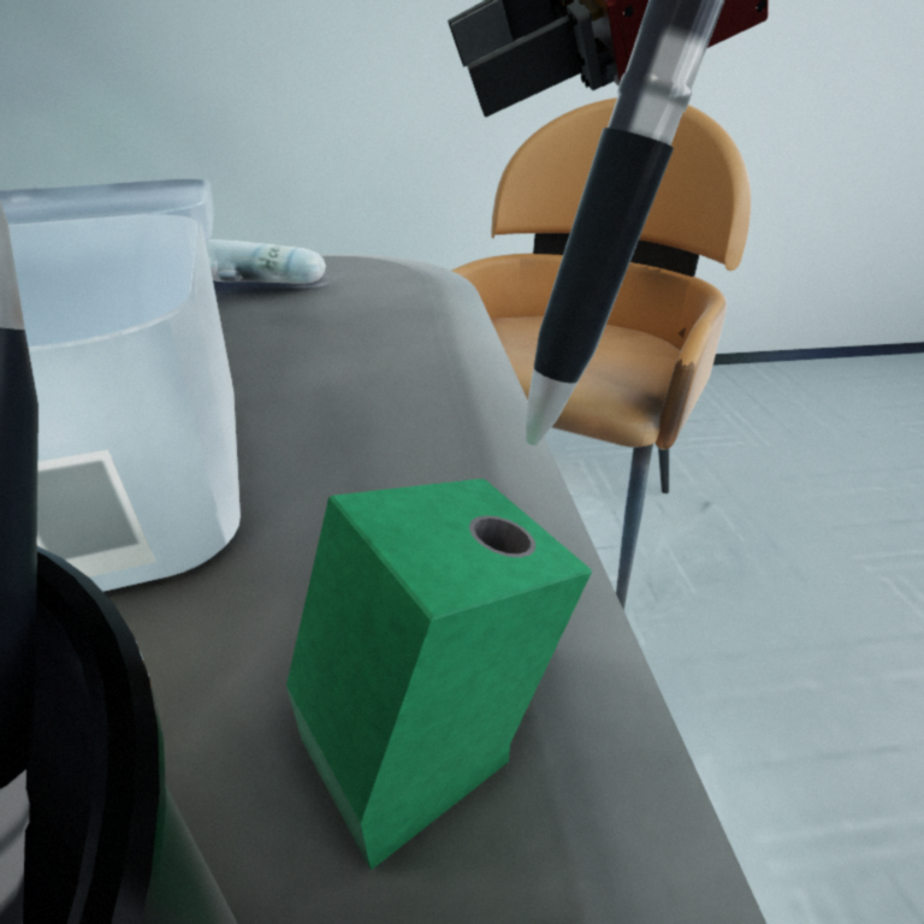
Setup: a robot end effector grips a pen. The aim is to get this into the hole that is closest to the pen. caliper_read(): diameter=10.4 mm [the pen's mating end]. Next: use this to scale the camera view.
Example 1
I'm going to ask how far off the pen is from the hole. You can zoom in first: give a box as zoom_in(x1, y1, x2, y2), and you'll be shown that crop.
zoom_in(290, 190, 760, 660)
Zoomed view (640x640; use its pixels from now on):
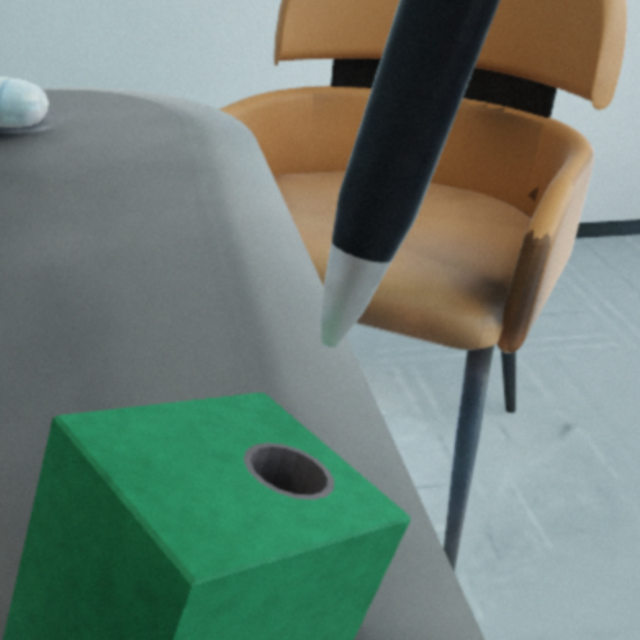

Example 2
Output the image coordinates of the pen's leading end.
(329, 343)

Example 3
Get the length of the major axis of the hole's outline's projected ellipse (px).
80

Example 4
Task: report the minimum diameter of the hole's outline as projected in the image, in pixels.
40

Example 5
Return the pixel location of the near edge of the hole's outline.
(281, 490)

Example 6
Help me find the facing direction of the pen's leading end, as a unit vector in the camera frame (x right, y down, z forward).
[-0.25, 0.86, 0.44]

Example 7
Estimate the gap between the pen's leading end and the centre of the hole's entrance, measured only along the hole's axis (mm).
19

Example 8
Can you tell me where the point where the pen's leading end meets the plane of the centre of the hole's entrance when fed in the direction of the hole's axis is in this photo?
(286, 457)

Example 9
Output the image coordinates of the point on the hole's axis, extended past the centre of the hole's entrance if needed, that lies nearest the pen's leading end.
(333, 353)

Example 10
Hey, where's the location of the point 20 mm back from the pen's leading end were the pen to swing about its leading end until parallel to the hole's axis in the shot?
(380, 206)

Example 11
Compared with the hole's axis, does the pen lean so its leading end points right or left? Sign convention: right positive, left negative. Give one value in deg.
1

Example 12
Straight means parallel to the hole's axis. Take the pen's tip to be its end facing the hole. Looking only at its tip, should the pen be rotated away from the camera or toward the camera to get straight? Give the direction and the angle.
Toward the camera, 2°

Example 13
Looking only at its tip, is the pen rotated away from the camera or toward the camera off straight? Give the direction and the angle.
Away from the camera, 2°

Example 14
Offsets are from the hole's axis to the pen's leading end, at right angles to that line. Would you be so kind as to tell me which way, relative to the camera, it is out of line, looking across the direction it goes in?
Away from the camera

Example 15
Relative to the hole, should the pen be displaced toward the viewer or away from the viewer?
Toward the viewer
